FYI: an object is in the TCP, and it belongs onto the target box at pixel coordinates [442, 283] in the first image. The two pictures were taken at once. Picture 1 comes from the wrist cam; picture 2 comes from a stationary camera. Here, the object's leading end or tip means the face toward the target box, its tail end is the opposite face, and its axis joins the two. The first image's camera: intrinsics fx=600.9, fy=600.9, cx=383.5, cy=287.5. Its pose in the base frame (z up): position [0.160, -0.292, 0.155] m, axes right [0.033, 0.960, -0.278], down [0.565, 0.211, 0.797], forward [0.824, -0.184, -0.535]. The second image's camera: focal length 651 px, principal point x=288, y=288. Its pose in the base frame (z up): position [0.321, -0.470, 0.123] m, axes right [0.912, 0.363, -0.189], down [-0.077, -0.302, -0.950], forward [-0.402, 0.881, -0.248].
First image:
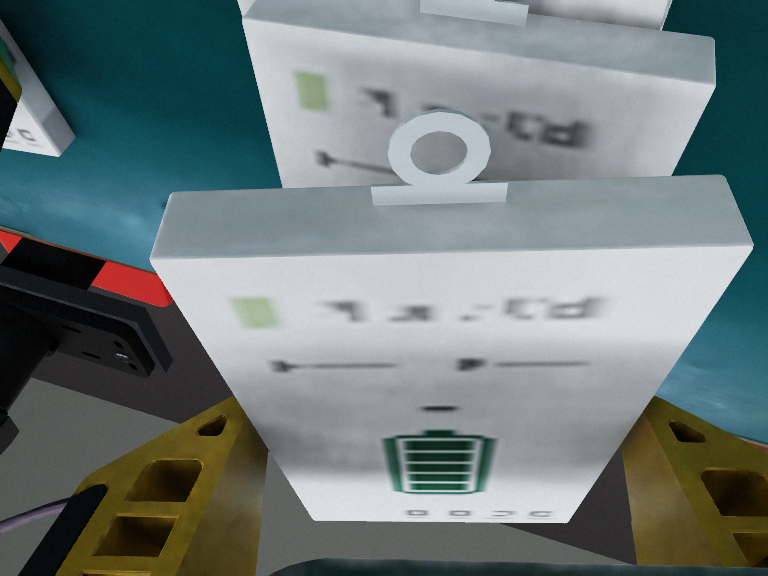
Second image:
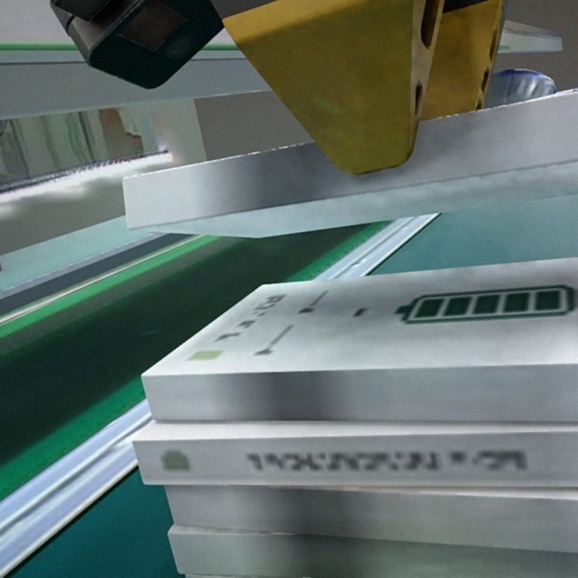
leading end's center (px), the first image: x=437, y=388
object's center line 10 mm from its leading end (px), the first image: x=438, y=430
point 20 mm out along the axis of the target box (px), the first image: x=422, y=351
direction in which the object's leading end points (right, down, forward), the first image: [0.03, -0.82, 0.58]
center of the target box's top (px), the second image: x=424, y=308
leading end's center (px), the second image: x=424, y=203
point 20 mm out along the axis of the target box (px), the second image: x=413, y=235
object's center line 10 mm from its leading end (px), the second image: x=420, y=165
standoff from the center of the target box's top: 2.70 cm
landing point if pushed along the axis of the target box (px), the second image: x=438, y=301
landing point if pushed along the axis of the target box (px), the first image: x=462, y=294

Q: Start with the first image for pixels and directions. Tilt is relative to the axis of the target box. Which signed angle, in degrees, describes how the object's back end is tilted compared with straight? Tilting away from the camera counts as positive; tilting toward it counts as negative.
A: -2°

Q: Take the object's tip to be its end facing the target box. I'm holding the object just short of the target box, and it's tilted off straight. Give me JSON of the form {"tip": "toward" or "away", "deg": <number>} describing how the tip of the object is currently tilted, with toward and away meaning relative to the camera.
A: {"tip": "away", "deg": 2}

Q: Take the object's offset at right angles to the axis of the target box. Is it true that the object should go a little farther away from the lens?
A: No

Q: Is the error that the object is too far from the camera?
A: Yes

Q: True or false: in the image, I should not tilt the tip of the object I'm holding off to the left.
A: True

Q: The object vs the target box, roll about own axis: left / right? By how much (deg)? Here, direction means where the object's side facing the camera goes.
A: left, 2 degrees

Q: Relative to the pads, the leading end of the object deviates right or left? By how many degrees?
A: 0 degrees

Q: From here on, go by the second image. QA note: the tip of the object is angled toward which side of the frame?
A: Left

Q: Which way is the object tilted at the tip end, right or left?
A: Left
